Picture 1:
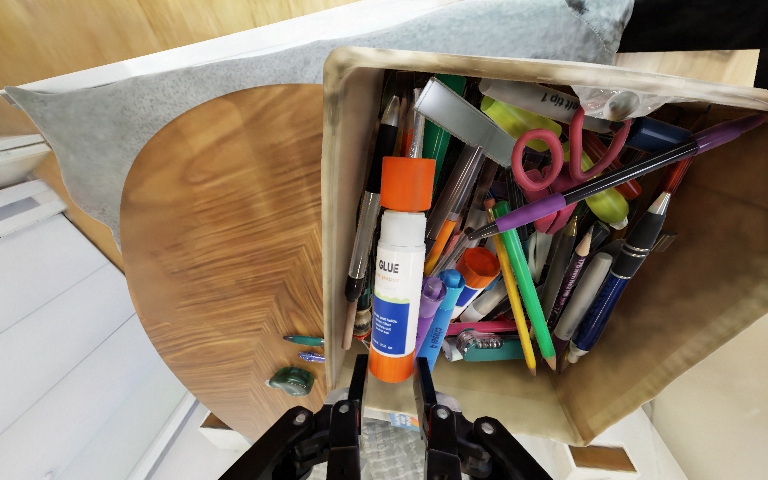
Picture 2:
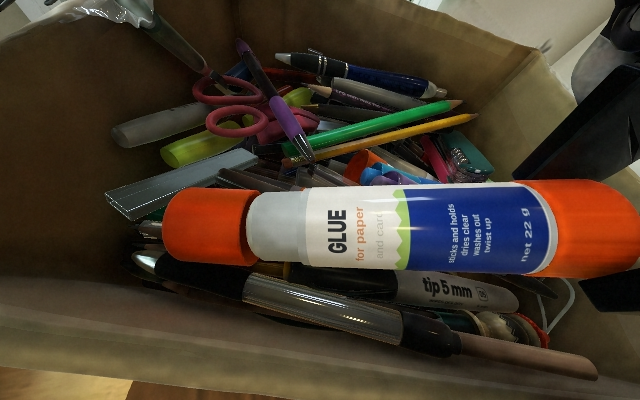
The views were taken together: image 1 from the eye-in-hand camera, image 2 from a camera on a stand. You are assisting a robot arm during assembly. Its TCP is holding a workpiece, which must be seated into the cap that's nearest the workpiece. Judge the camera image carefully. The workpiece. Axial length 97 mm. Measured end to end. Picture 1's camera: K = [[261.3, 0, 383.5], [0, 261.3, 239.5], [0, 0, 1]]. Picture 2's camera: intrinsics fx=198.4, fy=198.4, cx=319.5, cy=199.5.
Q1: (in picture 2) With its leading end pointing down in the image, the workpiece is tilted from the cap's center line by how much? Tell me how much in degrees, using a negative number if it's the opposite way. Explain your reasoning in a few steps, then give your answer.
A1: Leading end at (260, 225)
50 mm back along its center line: (406, 222)
If it were straight, that would be at (401, 230)
The difference has a component of 8.0 px up in the image
At about 3.05 px/mm, that's 8.0 / 3.05 = 2.6 mm
Its tail end leans asin(2.6 / 50) = 3° that way, so its leading end points down in the image
Answer: 3

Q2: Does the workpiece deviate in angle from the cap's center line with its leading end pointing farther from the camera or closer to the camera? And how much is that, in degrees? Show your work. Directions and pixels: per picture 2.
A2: If it were straight, the workpiece would be seen about 69° from end-on
It's seen about 62° from end-on
Its tail end leans 69 - 62 = 7° closer to the camera, so its leading end points farther from the camera
Answer: farther, 7 deg

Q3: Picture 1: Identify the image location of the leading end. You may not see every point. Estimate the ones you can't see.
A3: (404, 210)

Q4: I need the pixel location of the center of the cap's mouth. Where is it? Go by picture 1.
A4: (404, 206)

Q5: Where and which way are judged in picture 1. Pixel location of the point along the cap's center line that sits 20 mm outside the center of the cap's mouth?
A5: (402, 240)

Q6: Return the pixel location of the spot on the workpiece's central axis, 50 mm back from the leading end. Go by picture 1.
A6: (397, 298)

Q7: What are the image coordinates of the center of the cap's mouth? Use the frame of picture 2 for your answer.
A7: (255, 227)

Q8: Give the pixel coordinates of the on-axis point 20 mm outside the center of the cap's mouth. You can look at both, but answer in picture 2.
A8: (309, 229)

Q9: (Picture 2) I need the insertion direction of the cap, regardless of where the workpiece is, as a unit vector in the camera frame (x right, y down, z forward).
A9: [-1.00, -0.03, 0.07]

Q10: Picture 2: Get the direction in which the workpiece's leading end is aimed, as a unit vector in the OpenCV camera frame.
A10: [-0.98, 0.04, 0.19]

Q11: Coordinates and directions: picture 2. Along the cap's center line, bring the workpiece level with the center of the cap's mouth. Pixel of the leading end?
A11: (254, 225)

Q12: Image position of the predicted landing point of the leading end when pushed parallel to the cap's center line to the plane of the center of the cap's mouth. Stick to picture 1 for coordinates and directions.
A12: (404, 206)
